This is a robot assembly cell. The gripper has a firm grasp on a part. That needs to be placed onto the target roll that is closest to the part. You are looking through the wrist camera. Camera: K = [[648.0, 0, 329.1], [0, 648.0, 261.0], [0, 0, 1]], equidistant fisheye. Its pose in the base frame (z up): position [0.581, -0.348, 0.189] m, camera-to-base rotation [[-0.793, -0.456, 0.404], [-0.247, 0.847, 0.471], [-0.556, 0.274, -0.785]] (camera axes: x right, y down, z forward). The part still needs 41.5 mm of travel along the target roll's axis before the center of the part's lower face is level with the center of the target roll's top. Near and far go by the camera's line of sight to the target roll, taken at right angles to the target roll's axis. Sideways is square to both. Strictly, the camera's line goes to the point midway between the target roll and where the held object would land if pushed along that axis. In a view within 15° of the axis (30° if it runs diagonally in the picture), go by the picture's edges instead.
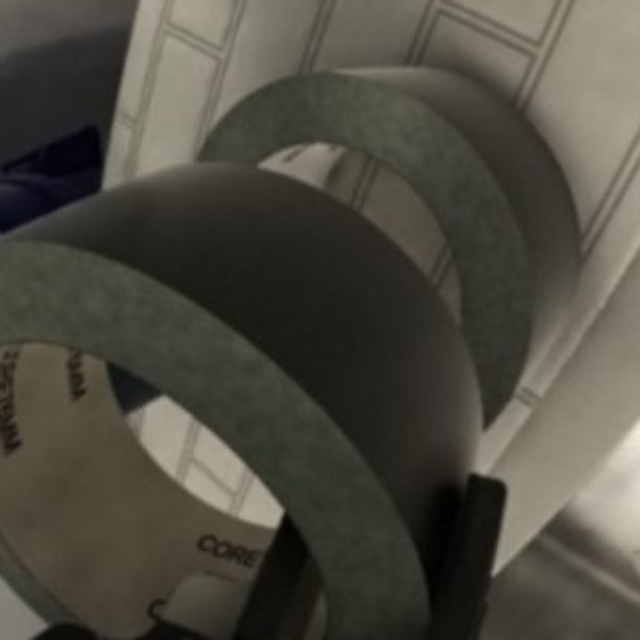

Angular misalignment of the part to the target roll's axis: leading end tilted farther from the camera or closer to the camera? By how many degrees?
Farther, 10 deg

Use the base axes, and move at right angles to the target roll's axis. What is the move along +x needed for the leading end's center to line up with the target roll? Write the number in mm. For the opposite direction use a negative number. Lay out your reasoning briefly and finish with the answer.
Move down in the image ≈ -13.3 mm, along [-0.83, 0.56, 0.00]
Move farther from the camera ≈ -4.5 mm, along [0.56, 0.83, 0.00]
x: -13.3 × -0.83 + -4.5 × 0.56 = 8.5 mm
Answer: 8.5

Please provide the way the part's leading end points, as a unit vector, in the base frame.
[0.24, 0.04, -0.97]

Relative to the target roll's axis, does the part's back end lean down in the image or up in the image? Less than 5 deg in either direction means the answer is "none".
Down

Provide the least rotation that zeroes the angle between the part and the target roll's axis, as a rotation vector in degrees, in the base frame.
[-2, 14, 0]
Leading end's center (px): (242, 401)
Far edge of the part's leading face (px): (120, 472)
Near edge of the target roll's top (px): (495, 177)
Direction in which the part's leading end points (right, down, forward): [0.34, -0.34, 0.87]
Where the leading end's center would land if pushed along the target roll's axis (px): (342, 335)
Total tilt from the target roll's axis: 14 deg
